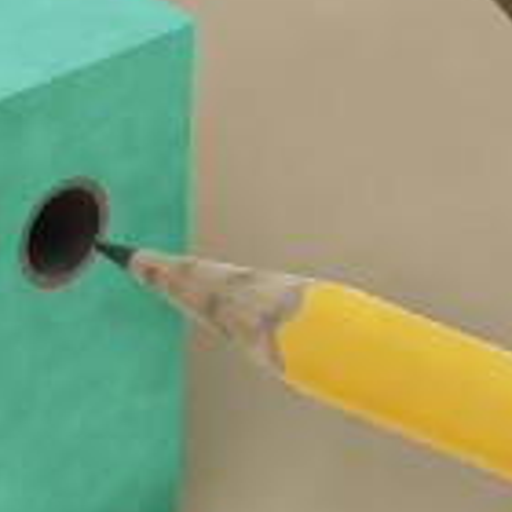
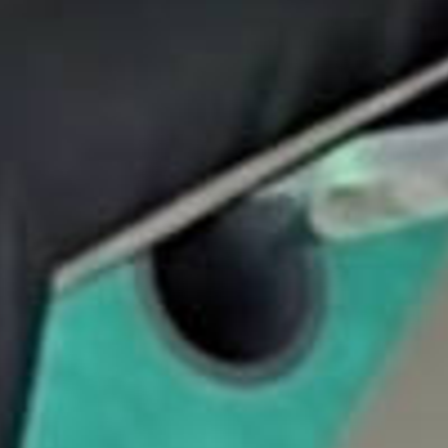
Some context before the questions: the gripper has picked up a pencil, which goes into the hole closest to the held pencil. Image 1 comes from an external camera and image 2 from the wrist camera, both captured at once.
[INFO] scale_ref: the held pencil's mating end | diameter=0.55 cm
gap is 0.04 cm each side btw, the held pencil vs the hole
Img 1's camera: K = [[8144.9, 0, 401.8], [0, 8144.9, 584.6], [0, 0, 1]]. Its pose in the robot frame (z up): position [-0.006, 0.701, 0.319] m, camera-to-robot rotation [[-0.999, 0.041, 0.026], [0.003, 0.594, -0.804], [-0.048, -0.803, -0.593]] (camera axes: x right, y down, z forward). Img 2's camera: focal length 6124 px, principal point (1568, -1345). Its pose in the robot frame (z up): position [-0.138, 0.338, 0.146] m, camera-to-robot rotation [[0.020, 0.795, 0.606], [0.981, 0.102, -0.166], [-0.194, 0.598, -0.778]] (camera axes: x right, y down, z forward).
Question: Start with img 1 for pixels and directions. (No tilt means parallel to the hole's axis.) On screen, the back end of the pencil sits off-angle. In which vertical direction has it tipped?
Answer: Up
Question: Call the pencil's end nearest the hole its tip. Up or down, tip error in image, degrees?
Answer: Down 5°
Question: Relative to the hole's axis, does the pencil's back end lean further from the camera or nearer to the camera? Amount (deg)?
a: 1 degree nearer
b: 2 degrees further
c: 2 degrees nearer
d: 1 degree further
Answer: c
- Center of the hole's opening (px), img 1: (63, 233)
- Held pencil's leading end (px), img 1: (96, 245)
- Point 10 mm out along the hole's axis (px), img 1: (169, 291)
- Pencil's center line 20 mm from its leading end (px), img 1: (318, 337)
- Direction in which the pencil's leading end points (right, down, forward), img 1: [-0.72, -0.31, 0.62]
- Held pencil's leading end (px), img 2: (273, 246)
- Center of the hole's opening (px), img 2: (231, 273)
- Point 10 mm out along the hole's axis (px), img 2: (406, 171)
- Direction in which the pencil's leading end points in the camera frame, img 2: [-0.64, 0.45, 0.62]
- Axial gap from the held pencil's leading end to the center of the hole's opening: 2.9 mm
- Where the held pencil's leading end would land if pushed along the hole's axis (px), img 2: (223, 276)
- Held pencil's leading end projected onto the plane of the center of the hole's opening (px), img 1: (65, 228)
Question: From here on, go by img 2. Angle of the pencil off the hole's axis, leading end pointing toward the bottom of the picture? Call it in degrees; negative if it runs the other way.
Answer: 0
